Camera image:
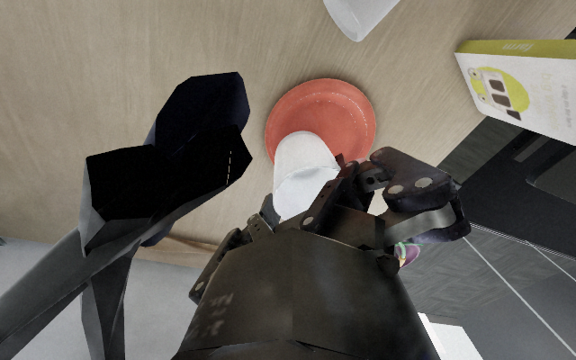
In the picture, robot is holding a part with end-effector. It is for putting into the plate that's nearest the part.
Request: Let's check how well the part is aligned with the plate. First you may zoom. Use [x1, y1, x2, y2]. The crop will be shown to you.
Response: [200, 0, 430, 230]
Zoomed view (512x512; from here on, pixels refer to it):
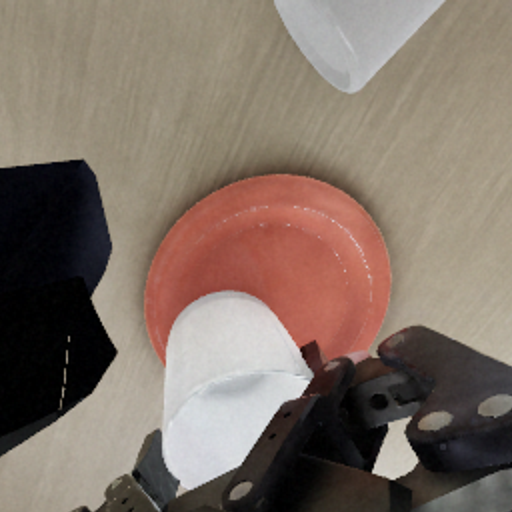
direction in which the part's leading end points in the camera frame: [-0.07, -0.59, 0.80]
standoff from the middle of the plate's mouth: 3.6 mm
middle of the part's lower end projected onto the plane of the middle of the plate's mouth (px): (223, 341)
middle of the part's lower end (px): (223, 344)
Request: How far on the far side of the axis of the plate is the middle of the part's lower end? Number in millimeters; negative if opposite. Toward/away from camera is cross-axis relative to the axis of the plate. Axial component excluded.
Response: 6.4
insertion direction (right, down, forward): [-0.05, -0.58, 0.81]
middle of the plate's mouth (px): (268, 315)
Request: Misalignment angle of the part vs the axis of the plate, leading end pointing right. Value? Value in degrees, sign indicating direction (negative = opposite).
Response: -1
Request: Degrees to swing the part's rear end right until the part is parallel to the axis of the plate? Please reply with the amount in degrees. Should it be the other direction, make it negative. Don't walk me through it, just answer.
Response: -1
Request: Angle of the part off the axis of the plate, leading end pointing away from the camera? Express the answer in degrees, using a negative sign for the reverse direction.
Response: -1
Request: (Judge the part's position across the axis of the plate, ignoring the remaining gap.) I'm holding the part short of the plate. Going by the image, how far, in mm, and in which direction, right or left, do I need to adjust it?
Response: 28.5 mm, right
